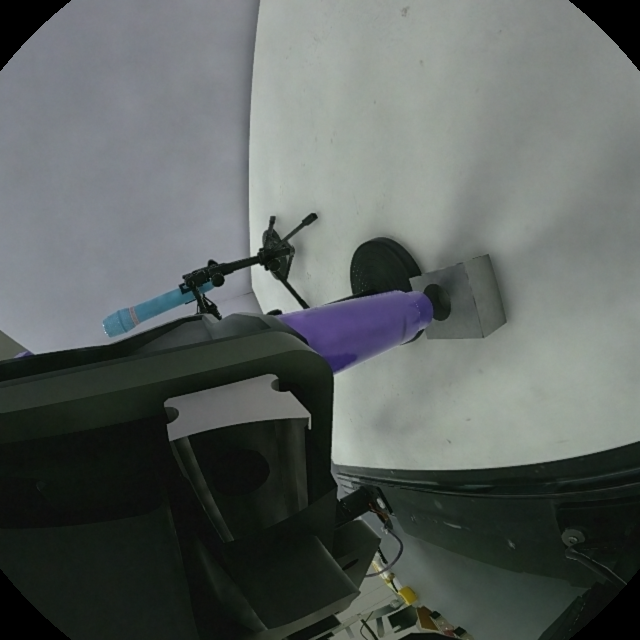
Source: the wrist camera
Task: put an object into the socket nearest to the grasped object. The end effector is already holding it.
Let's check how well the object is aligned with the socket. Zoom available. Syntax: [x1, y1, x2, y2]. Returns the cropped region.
[280, 180, 500, 400]
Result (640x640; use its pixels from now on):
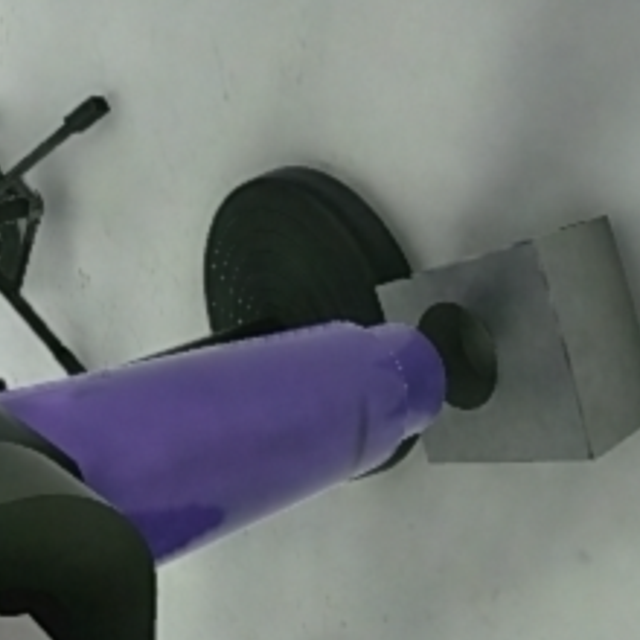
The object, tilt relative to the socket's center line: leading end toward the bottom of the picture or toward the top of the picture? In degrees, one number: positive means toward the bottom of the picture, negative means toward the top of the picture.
+2
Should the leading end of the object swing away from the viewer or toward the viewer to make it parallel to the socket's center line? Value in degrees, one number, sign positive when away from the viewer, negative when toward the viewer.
-16
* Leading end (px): [400, 378]
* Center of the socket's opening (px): [455, 356]
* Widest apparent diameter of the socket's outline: 112 px
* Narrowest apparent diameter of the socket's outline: 75 px
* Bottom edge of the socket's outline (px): [476, 408]
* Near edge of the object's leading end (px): [443, 359]
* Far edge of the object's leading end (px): [360, 394]
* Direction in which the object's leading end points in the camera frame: [0.79, -0.21, 0.57]
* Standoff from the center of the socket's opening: 18.9 mm
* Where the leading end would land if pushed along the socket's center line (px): [455, 354]
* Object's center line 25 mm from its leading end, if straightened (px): [315, 414]
